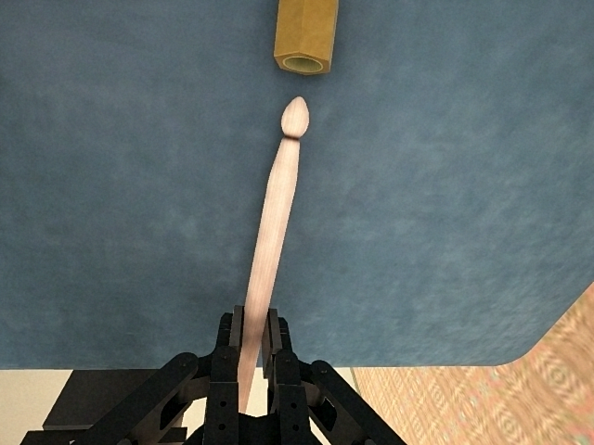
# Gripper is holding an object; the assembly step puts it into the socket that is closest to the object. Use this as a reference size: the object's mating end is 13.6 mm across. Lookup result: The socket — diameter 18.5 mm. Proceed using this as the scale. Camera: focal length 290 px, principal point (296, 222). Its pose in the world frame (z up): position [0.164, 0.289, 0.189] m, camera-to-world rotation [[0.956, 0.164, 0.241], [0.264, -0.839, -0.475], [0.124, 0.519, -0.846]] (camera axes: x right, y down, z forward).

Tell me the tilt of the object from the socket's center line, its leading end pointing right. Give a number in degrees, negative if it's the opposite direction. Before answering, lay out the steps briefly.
Leading end at (300, 96)
50 mm back along its center line: (280, 194)
If it were straight, that would be at (288, 198)
The difference has a component of 8.2 px left
At about 1.89 px/mm, that's 8.2 / 1.89 = 4.3 mm
Its back end leans asin(4.3 / 50) = 5° that way, so its leading end points right
=> 5
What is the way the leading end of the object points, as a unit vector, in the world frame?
[-0.03, 0.98, -0.18]
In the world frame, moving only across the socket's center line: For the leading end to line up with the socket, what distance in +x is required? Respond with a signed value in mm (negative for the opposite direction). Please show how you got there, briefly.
Move right ≈ -0.5 mm, along [0.98, 0.15, 0.15]
Move away from the camera ≈ 7.5 mm, along [0.19, -0.33, -0.92]
x: -0.5 × 0.98 + 7.5 × 0.19 = 0.9 mm
=> 0.9
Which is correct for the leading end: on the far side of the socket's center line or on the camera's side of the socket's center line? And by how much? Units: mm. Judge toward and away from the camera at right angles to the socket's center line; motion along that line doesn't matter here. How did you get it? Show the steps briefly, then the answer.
Leading end at (300, 96), socket at (302, 64)
Gap along the axis ≈ 16.9 mm
Pushed straight in, it lands at (304, 59)
Its miss has a component of 5.8 px towards the camera
Scale that way ≈ 0.77 px/mm
Offset = 5.8 / 0.77 = 7.5 mm
=> 7.5 mm to the camera's side
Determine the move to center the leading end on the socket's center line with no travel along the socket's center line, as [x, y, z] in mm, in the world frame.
[0.9, -2.6, -7.1]
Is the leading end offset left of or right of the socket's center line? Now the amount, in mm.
0.5 mm right
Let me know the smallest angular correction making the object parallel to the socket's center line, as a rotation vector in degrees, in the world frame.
[-10, 0, 3]
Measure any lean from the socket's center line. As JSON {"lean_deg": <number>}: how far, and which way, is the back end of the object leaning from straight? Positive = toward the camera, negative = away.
{"lean_deg": -10}
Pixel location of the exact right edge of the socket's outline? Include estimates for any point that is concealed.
(321, 67)
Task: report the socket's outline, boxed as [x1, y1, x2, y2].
[284, 57, 321, 71]
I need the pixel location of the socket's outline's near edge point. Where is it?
(303, 57)
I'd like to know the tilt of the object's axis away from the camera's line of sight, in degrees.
86
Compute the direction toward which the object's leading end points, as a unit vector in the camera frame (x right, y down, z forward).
[0.21, -0.92, -0.33]
